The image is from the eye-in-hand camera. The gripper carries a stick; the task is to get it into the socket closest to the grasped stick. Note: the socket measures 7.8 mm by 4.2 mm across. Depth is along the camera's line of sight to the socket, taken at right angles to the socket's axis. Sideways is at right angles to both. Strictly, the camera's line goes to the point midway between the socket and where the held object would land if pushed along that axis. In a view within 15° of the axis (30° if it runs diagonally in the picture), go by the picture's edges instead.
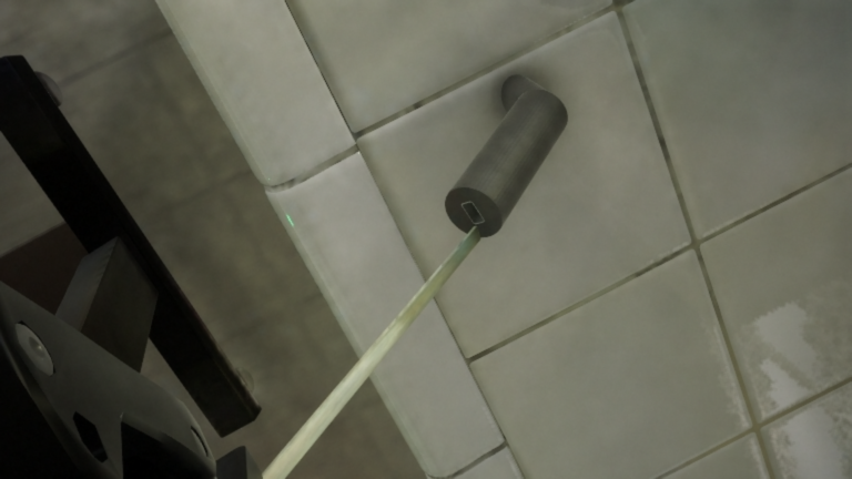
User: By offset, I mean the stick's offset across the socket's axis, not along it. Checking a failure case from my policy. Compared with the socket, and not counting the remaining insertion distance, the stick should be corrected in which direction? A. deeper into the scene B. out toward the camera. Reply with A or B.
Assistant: B
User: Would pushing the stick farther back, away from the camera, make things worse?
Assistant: Yes
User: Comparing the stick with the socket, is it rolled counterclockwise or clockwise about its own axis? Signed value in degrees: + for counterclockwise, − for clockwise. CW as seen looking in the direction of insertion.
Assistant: -14
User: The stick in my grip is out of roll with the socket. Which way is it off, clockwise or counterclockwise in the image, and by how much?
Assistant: Clockwise, by 14°.
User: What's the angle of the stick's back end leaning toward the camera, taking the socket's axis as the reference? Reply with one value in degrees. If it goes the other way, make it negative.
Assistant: 13
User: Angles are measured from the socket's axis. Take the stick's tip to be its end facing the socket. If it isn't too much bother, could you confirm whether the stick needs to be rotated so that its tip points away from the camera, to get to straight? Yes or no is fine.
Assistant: No
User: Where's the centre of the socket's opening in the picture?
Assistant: (472, 212)
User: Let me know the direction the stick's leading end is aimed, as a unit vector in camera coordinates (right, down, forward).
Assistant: [0.41, -0.44, 0.80]
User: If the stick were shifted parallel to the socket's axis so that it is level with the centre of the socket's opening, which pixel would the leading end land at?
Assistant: (479, 230)
